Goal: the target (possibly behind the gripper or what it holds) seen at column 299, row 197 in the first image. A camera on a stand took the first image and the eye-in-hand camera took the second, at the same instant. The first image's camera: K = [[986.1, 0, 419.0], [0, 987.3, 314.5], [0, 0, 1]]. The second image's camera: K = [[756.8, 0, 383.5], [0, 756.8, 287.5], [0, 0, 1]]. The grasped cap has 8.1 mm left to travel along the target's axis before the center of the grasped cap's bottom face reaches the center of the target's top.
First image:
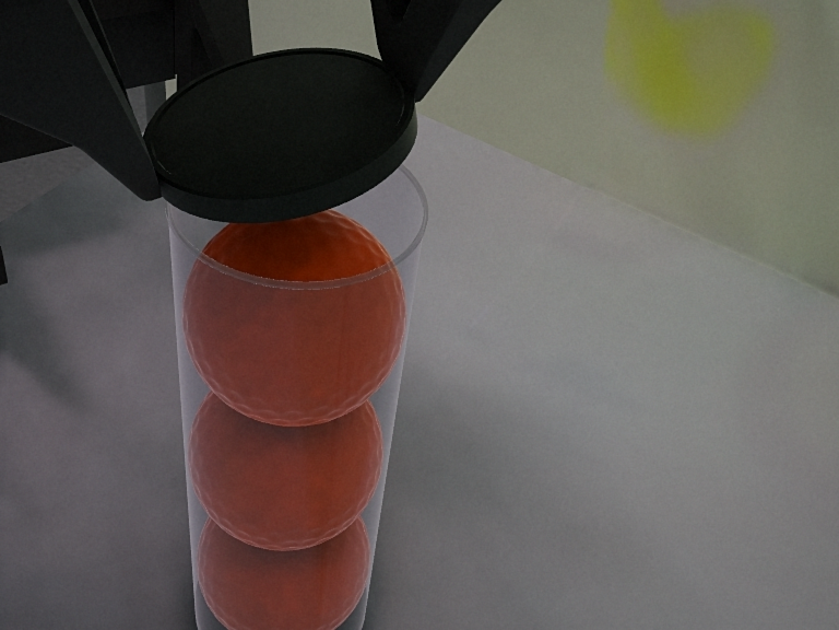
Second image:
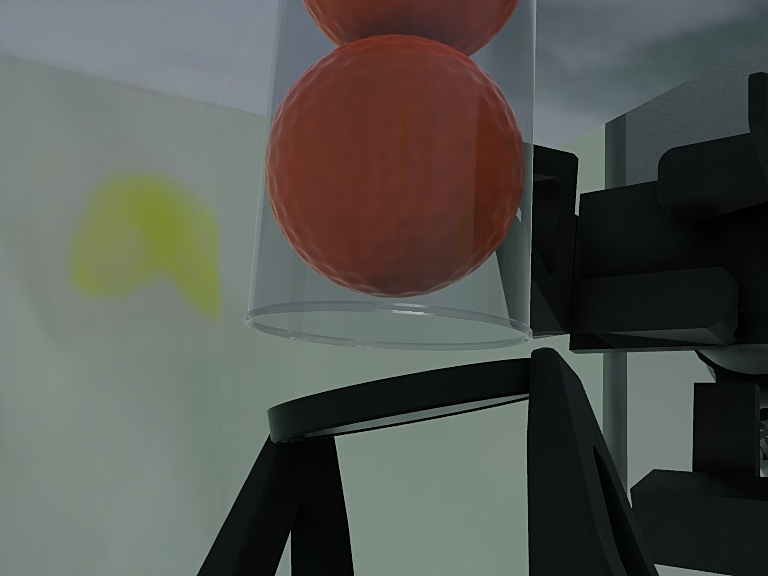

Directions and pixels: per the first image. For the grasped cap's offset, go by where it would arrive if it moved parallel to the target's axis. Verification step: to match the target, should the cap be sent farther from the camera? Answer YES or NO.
NO
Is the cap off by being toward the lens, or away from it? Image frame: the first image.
Away from the lens, 5.7 mm.
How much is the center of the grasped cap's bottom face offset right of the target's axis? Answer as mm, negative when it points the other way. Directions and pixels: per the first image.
-3.0
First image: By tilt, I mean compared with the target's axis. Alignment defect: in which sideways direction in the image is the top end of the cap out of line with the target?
Left
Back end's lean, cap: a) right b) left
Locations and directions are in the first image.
b
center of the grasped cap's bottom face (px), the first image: (283, 139)
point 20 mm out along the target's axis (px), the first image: (303, 98)
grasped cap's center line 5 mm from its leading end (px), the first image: (277, 115)
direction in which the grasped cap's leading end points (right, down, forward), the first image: [0.12, 0.73, 0.68]
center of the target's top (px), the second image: (387, 334)
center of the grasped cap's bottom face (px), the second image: (408, 387)
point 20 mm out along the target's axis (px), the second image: (380, 460)
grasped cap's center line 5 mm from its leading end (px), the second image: (413, 417)
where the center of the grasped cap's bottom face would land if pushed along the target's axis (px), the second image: (410, 339)
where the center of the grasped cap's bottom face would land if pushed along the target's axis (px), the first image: (282, 178)
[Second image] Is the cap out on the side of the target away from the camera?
Yes
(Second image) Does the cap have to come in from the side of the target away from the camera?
Yes
